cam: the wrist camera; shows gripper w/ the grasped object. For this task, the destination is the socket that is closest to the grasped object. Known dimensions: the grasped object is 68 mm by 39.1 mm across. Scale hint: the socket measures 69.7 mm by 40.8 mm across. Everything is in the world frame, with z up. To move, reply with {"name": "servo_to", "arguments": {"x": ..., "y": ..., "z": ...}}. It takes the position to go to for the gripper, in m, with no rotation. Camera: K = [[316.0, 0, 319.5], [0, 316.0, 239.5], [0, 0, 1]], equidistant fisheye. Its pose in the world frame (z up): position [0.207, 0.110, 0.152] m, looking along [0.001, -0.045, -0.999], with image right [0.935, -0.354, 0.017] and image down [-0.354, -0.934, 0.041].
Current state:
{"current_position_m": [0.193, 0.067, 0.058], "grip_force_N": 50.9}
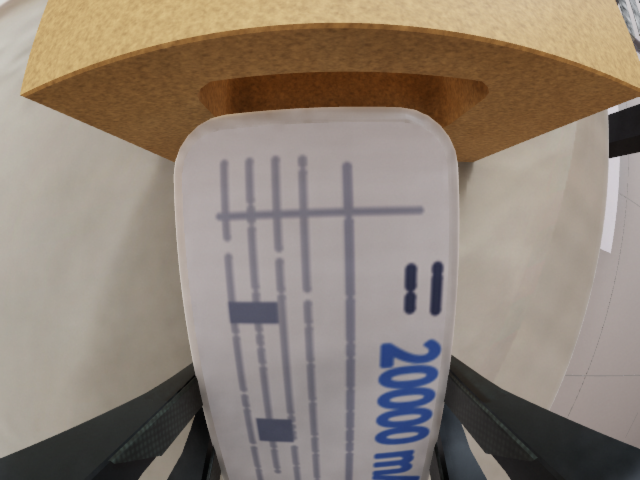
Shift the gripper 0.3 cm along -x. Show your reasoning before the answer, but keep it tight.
Now at [0.193, 0.067, 0.058]
Move by [-0.003, 0.000, 0.000]
x: 0.193 - 0.003 = 0.190
y: 0.067 + 0.000 = 0.067
z: 0.058 + 0.000 = 0.058
So: {"name": "servo_to", "arguments": {"x": 0.190, "y": 0.067, "z": 0.058}}
